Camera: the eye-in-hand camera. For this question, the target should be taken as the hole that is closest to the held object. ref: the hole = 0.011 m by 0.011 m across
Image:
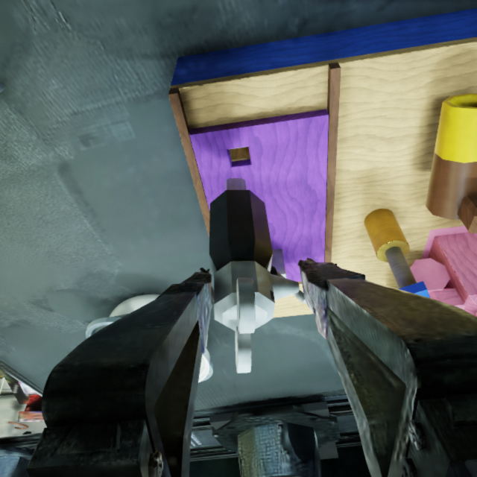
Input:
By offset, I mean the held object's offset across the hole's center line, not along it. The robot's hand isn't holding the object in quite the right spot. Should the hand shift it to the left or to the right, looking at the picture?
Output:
It should shift it to the right.
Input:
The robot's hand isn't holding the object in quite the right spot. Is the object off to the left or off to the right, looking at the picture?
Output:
It's off to the left.
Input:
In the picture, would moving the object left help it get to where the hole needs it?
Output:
No
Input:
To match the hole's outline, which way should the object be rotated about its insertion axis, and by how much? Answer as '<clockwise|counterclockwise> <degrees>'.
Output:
counterclockwise 10
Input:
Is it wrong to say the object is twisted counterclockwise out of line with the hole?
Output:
Yes
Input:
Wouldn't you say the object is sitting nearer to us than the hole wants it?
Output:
No
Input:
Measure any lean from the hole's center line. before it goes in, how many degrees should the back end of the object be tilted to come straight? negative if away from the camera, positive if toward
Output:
-2°
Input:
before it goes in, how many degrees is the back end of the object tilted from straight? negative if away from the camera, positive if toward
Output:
+2°
